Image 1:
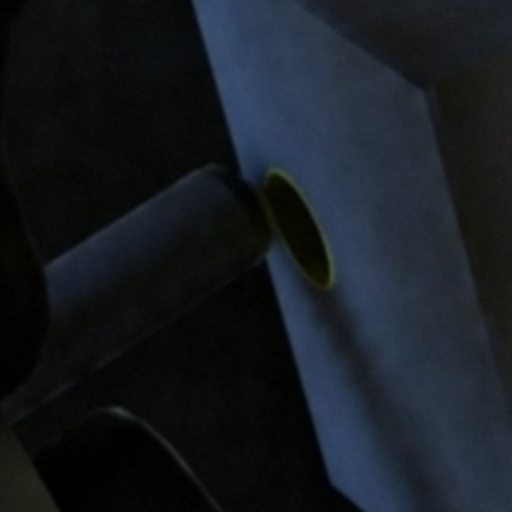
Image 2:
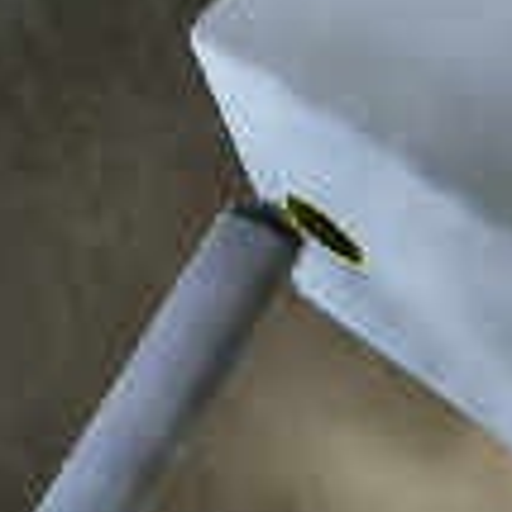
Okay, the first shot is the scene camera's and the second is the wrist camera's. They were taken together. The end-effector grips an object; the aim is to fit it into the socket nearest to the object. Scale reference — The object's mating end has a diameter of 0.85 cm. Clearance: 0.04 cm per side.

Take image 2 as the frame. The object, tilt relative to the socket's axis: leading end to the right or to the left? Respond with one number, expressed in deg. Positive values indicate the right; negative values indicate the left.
-11

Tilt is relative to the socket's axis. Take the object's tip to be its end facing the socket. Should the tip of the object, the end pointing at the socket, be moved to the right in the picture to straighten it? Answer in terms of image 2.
Yes

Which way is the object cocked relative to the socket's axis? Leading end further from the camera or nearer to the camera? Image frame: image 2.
further

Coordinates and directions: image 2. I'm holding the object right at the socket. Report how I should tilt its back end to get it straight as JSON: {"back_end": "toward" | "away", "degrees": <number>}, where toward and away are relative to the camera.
{"back_end": "away", "degrees": 5}
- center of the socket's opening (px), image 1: x=298, y=229
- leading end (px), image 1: x=258, y=197
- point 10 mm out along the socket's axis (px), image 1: x=184, y=284
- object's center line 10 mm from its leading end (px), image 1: x=158, y=261
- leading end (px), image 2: x=279, y=206
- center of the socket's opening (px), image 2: x=323, y=229
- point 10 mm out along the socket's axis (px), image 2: x=247, y=309
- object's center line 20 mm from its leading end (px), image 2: x=166, y=388
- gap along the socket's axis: 1 mm
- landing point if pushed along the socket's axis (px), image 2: x=287, y=198
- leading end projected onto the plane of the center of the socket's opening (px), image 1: x=269, y=191

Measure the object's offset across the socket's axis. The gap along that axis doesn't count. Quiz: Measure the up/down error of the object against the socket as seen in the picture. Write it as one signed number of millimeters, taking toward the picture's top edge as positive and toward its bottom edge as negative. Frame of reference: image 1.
+4 mm

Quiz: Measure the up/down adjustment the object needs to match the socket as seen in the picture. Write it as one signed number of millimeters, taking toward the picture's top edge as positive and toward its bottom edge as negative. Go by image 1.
-4 mm
